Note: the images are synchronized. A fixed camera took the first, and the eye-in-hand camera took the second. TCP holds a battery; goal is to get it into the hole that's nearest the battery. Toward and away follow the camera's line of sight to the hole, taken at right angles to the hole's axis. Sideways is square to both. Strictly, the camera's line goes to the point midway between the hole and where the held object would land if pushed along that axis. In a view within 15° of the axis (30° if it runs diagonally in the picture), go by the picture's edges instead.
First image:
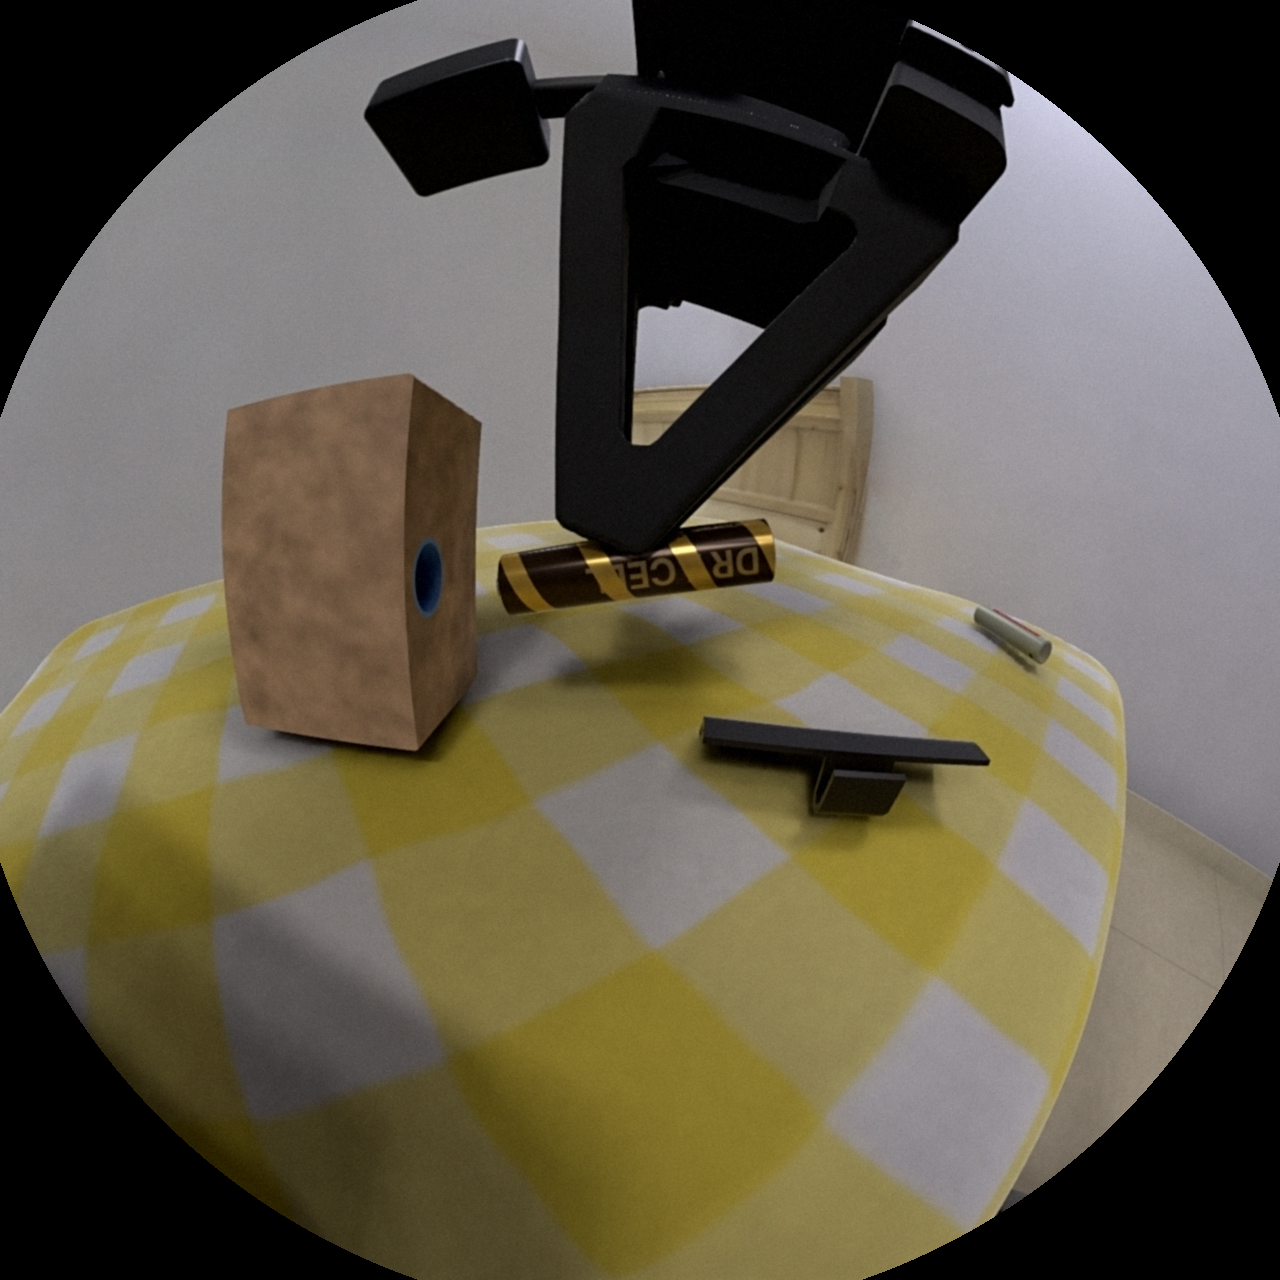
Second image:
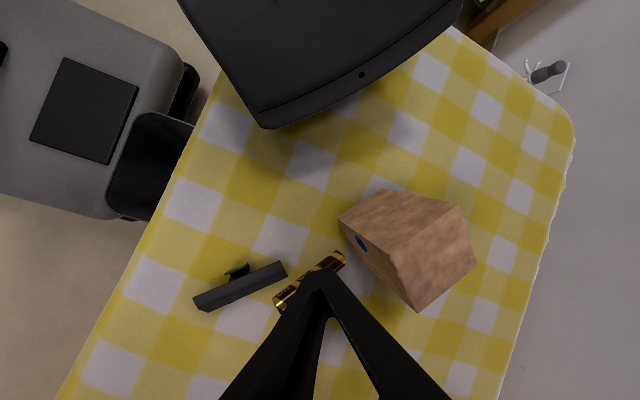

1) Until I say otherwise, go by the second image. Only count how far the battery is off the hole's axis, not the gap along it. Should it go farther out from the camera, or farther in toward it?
Farther in toward the camera, 1.6 mm.
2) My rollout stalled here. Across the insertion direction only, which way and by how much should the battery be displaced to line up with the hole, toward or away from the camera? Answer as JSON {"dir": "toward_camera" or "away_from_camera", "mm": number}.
{"dir": "toward_camera", "mm": 1.6}
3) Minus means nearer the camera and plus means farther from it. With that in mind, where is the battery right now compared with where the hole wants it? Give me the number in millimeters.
+1.6 mm
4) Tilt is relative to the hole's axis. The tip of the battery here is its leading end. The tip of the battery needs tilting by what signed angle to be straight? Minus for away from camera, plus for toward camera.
+12°
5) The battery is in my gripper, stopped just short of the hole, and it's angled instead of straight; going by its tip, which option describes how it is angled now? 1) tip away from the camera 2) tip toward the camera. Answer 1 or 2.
1
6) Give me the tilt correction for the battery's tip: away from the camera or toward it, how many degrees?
Toward the camera, 12°
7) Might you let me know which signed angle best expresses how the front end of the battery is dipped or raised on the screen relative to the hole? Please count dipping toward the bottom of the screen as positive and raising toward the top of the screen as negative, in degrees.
-3°
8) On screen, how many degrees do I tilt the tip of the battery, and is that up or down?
3°, down
